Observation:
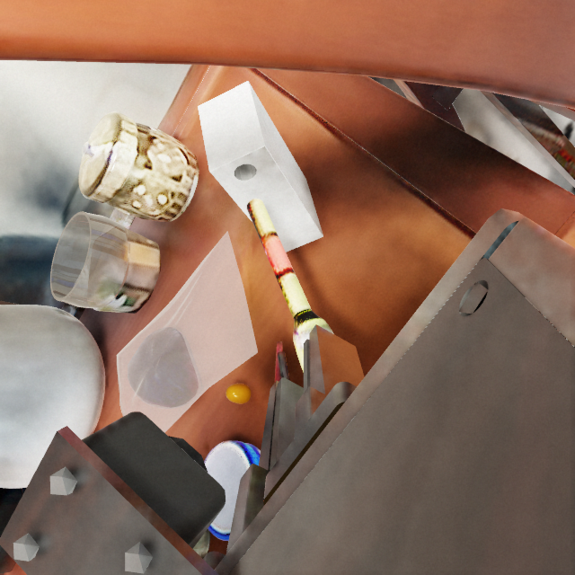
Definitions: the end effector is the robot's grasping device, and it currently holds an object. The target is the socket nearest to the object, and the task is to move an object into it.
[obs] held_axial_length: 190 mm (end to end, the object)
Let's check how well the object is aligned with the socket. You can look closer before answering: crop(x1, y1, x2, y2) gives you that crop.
crop(170, 130, 330, 290)
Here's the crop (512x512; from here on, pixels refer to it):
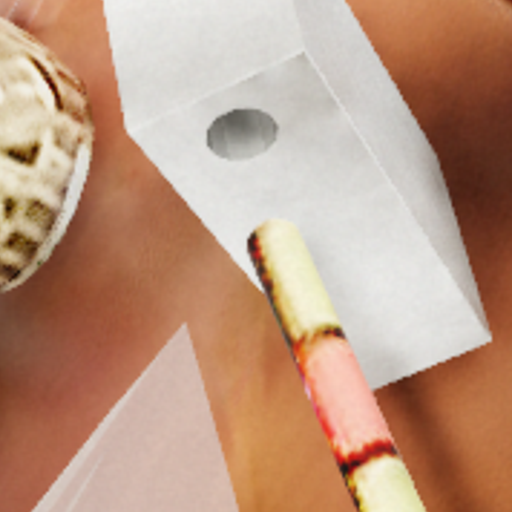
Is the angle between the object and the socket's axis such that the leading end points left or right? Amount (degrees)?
left, 8 degrees
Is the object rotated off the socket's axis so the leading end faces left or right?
left
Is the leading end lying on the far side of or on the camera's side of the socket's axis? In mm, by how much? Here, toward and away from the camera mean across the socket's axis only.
far side, 3.4 mm
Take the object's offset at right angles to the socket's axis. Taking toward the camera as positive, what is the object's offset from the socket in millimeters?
-3.4 mm
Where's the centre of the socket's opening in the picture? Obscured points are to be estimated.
(241, 134)
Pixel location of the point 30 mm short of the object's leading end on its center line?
(349, 416)
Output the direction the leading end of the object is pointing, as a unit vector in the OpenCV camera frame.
[-0.35, -0.80, 0.48]
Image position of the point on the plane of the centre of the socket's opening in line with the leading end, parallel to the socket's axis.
(250, 151)
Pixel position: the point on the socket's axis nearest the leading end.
(260, 215)
